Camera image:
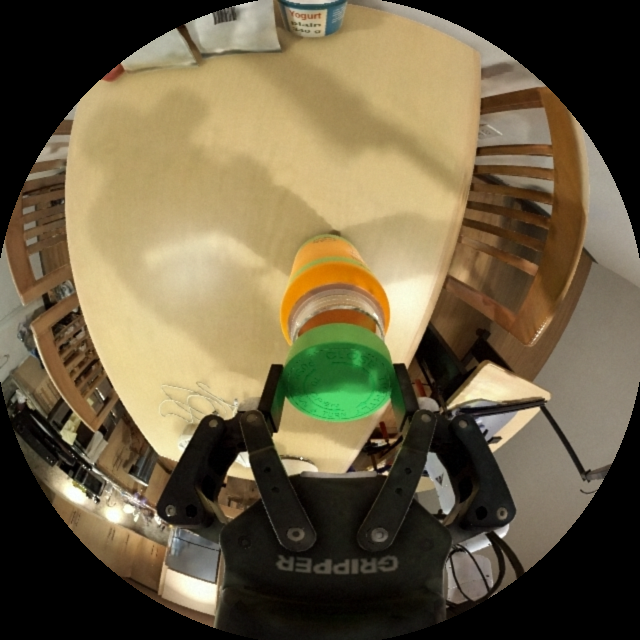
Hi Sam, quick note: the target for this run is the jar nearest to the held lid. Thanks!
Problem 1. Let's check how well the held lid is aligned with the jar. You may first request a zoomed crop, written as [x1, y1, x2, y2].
[240, 270, 420, 450]
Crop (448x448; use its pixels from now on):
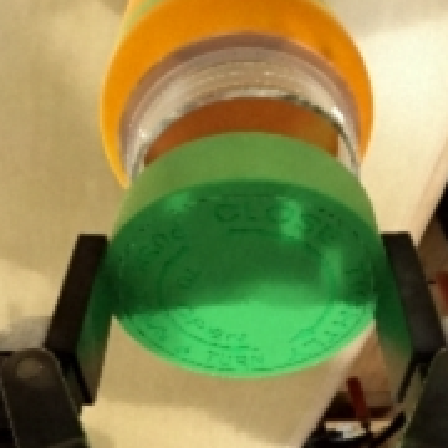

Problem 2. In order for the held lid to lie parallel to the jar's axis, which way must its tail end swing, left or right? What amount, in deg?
right, 4 deg

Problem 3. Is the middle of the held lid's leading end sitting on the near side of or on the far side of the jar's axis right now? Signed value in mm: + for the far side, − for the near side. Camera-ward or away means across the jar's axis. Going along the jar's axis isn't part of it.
11.7

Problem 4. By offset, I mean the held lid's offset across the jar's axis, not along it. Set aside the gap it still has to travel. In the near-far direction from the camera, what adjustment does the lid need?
Move it nearer the camera.

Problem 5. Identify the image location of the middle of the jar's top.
[246, 194]

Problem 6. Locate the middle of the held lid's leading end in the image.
[245, 246]

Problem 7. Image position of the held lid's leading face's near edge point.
[230, 133]

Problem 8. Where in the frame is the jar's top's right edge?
[362, 177]

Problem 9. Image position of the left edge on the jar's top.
[130, 208]

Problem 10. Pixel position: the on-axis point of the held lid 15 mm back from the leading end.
[245, 286]

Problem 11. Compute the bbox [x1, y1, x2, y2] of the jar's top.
[129, 89, 360, 276]

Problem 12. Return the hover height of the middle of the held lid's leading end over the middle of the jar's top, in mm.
7.2 mm

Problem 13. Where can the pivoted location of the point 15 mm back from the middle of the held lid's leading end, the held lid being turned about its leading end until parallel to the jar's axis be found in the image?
[250, 286]

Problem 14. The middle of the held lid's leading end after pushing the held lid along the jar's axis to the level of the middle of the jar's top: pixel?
[243, 228]
